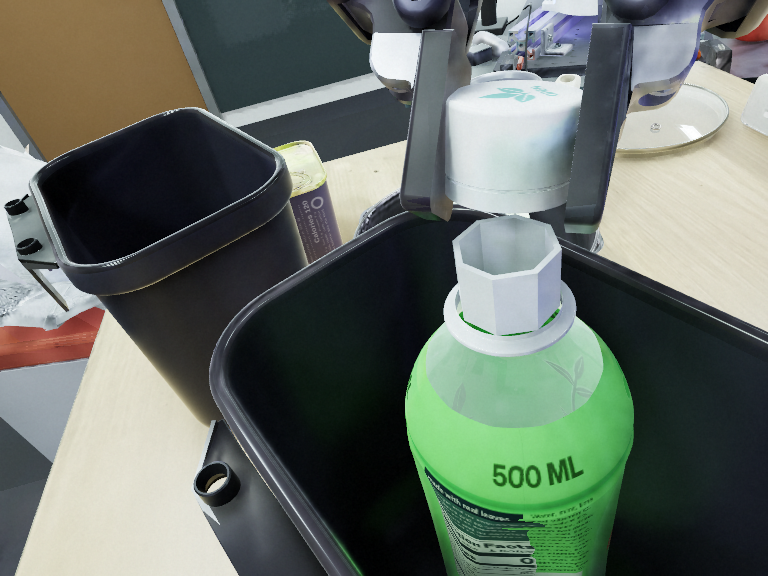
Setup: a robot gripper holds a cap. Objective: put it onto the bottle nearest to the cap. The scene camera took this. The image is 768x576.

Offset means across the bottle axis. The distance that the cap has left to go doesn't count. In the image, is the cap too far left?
No

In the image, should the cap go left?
Yes

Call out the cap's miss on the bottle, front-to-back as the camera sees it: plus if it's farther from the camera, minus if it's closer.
+10.5 mm

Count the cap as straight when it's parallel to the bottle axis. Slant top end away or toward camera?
toward

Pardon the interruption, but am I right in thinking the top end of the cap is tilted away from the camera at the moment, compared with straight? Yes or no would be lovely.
Yes

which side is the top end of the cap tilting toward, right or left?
right

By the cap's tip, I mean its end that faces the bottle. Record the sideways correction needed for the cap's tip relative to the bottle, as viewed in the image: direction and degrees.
Right, 6°
